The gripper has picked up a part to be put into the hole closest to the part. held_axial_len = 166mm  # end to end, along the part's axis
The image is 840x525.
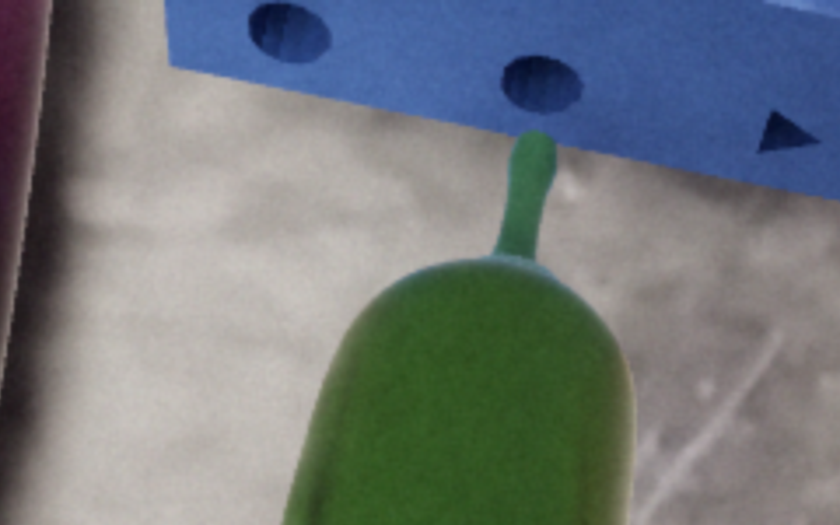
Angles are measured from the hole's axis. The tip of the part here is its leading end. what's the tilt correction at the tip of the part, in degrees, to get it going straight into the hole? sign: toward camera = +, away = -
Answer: +15°
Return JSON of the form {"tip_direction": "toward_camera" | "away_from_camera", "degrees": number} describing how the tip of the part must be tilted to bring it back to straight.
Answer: {"tip_direction": "toward_camera", "degrees": 15}
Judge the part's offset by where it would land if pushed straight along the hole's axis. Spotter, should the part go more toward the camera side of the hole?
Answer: No
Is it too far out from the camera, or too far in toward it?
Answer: Too far in toward the camera, 4.9 mm.
